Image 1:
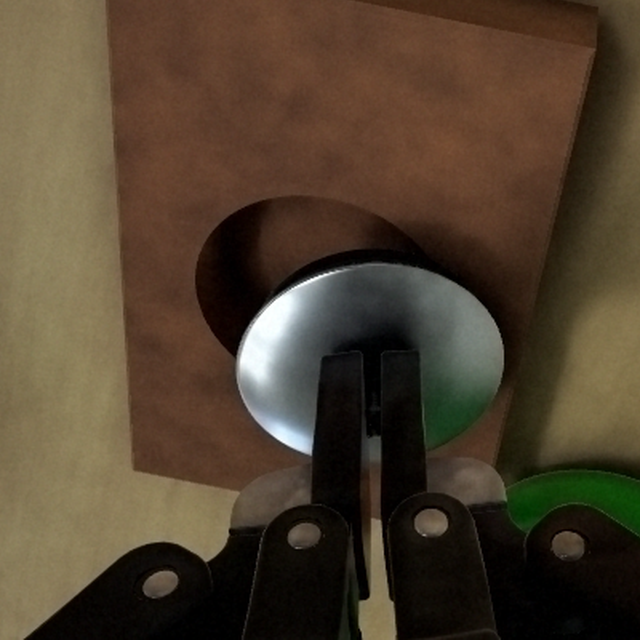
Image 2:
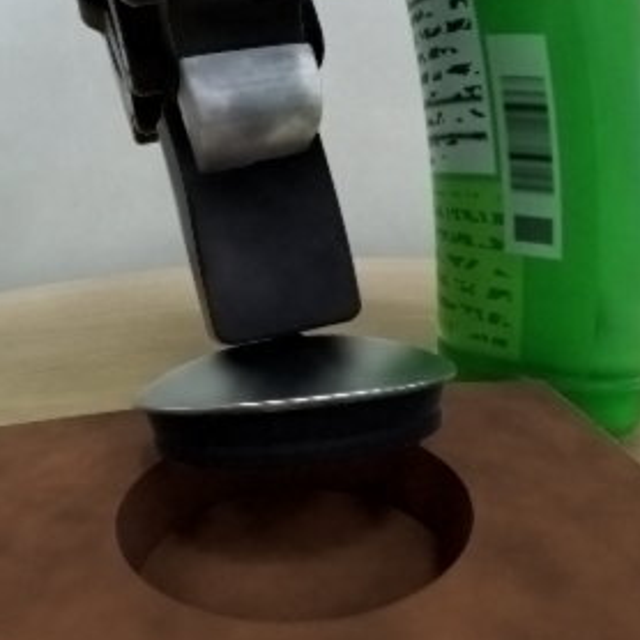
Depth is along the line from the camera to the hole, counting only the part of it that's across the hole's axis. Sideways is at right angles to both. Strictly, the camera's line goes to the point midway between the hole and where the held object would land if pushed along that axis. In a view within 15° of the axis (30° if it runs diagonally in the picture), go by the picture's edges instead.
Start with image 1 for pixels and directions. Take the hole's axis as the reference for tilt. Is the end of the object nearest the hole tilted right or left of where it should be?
left

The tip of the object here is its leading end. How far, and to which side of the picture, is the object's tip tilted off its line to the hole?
13° to the left

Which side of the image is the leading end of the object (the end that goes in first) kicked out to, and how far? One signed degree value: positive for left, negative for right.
13°

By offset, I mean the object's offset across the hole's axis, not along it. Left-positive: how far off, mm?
-11.9 mm
